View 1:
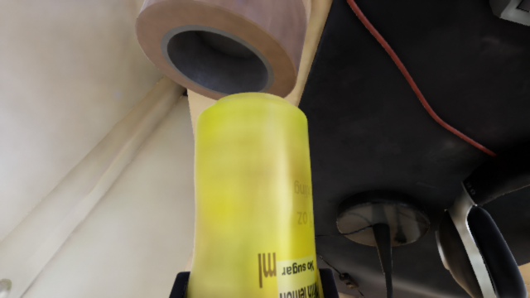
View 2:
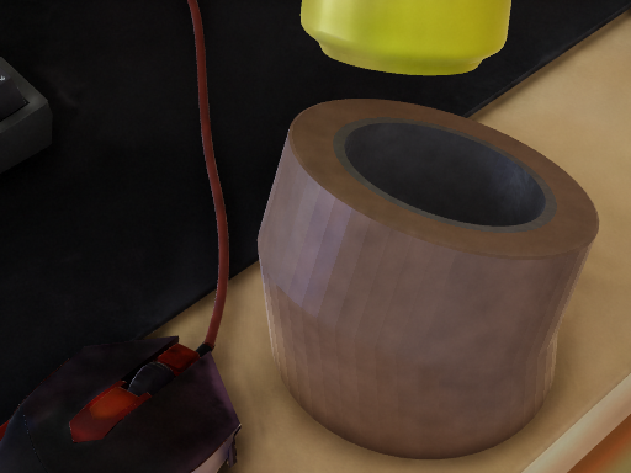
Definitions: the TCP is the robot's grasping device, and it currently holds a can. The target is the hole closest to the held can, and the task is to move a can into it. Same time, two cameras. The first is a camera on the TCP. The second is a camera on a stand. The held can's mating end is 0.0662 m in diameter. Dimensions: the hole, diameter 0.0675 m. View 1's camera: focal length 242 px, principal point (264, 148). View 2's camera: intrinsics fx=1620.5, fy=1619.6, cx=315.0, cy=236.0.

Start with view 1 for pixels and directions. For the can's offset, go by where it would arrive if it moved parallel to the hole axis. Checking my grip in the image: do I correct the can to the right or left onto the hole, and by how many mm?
Left, 27.2 mm
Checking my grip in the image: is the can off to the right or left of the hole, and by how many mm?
Right, 27.2 mm
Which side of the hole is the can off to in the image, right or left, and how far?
Right, 27.2 mm
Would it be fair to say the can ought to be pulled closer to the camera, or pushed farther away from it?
pushed
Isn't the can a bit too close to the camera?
Yes
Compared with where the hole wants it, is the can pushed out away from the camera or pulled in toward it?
Pulled in
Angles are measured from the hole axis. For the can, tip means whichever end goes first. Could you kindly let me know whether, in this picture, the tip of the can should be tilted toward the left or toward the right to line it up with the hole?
The tip should be tilted toward the right.
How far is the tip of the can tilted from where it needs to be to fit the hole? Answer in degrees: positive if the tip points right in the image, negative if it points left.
-12°
